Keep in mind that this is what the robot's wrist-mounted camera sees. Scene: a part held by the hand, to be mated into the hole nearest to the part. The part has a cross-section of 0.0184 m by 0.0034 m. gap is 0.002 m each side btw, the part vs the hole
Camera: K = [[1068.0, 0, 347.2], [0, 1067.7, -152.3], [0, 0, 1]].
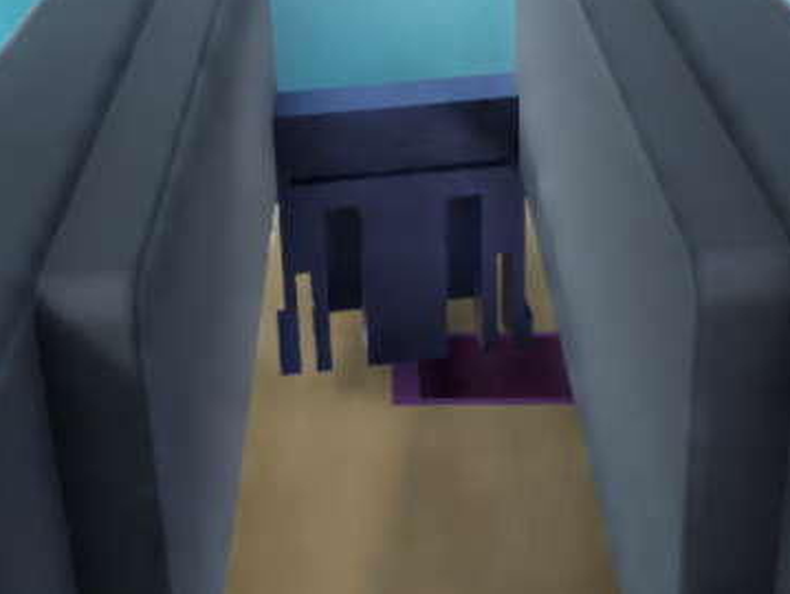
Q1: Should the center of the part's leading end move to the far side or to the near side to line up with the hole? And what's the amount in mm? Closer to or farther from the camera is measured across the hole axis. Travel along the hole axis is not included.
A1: far side, 4.4 mm

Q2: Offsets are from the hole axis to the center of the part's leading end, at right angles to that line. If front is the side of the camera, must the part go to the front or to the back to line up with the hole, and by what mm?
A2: To the back, 4.4 mm.

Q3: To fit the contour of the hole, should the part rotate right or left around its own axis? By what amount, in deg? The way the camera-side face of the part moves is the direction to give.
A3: left, 8 degrees

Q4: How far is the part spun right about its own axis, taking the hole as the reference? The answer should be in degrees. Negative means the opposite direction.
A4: 8

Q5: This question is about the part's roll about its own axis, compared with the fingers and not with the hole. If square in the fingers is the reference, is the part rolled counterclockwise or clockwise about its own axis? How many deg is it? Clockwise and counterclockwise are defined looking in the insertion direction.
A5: counterclockwise, 7 degrees

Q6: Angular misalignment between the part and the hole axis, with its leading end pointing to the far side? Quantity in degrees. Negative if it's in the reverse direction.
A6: 7

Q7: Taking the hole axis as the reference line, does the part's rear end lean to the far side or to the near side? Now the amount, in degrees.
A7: near side, 7 degrees

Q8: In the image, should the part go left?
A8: No
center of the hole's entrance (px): (564, 365)
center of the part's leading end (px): (404, 345)
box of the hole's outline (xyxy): [417, 335, 727, 398]
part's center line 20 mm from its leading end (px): (397, 101)
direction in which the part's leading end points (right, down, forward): [0.04, 0.96, 0.27]
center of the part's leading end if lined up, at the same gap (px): (564, 316)
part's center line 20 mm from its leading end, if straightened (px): (397, 87)
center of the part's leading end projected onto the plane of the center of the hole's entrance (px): (405, 396)
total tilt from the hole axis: 7 degrees
